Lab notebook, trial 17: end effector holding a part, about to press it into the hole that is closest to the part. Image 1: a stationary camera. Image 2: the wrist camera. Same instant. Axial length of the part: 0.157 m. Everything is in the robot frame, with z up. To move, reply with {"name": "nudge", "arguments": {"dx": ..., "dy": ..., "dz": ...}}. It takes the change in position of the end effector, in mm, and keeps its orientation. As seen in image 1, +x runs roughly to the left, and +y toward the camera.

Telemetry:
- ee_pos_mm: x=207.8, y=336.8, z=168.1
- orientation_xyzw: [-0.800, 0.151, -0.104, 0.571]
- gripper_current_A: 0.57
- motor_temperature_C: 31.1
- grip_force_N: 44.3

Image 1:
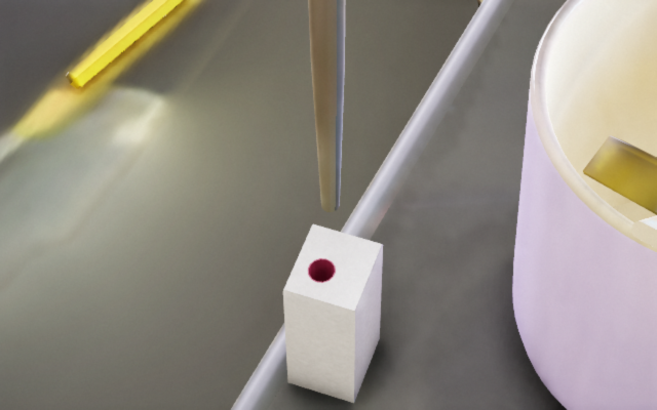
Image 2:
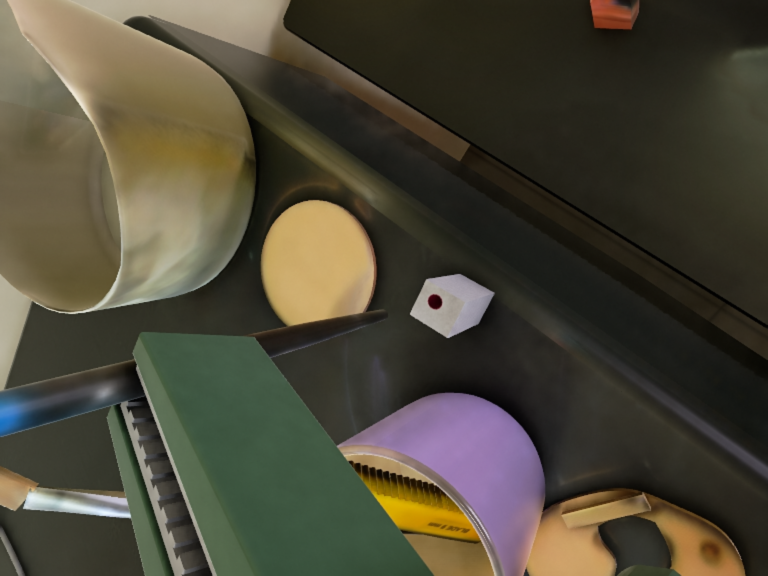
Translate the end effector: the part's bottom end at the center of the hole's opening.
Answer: {"name": "nudge", "arguments": {"dx": 2.5, "dy": -5.9, "dz": -33.6}}

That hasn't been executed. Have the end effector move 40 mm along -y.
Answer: {"name": "nudge", "arguments": {"dx": 0.0, "dy": -40.0, "dz": 0.0}}
